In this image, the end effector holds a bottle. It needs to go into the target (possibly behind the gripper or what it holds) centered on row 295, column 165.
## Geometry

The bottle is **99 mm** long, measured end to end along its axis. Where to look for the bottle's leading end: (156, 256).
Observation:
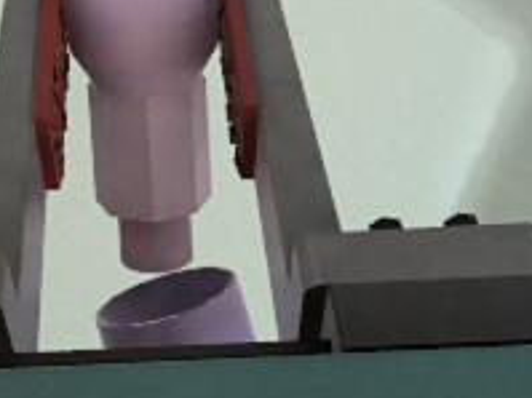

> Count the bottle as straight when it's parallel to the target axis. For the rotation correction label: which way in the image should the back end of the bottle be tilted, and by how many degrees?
Left, 12°
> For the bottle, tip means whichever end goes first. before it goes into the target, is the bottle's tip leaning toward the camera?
no
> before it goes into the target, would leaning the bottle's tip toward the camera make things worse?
no
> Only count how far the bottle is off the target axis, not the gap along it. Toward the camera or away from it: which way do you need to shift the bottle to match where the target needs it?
Toward
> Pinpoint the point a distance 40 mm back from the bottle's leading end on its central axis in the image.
(143, 38)
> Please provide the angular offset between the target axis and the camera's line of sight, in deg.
74°
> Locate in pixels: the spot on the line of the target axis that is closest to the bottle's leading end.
(156, 264)
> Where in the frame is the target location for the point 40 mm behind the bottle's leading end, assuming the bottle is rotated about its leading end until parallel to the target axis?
(92, 41)
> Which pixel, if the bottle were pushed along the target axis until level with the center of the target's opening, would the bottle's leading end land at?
(166, 286)
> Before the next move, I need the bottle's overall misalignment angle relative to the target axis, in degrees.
18°
